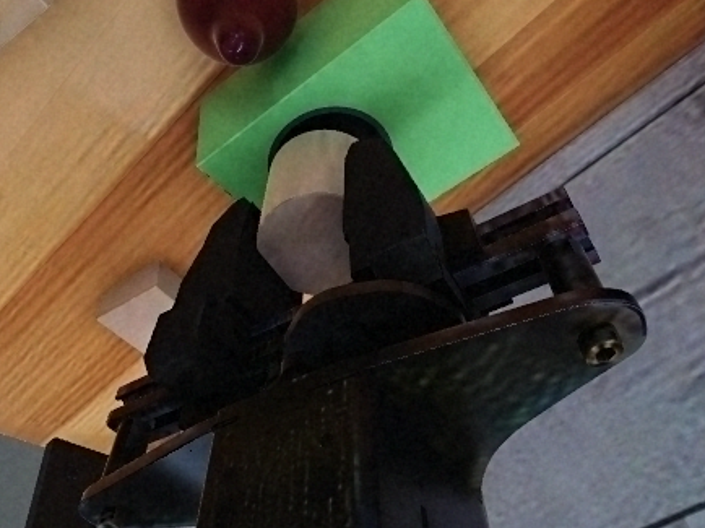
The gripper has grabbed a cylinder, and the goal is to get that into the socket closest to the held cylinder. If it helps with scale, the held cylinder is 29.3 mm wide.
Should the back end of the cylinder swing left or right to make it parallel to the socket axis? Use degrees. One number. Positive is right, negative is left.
7.2
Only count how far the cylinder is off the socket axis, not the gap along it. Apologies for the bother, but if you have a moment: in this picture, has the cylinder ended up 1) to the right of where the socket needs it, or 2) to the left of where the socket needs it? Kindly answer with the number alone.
2
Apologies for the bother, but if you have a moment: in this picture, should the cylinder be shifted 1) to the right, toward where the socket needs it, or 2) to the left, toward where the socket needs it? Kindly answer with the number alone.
1
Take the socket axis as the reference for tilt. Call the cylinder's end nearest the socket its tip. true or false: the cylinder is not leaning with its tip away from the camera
false
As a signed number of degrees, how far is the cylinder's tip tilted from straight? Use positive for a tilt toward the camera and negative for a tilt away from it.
-5.9°
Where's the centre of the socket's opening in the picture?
(331, 163)
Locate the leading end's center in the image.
(325, 179)
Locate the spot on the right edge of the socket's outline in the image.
(386, 151)
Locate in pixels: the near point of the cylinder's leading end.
(315, 129)
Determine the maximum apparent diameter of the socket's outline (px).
113
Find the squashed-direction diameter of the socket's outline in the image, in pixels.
94
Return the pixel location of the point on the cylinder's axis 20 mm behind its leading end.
(322, 222)
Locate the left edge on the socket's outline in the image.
(275, 174)
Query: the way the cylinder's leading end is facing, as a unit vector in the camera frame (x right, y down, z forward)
[0.03, -0.59, 0.80]
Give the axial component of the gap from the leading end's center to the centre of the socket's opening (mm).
7.5
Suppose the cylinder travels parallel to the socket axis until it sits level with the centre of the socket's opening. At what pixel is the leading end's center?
(322, 163)
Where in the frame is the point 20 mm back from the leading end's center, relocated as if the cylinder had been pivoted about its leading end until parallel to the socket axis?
(334, 227)
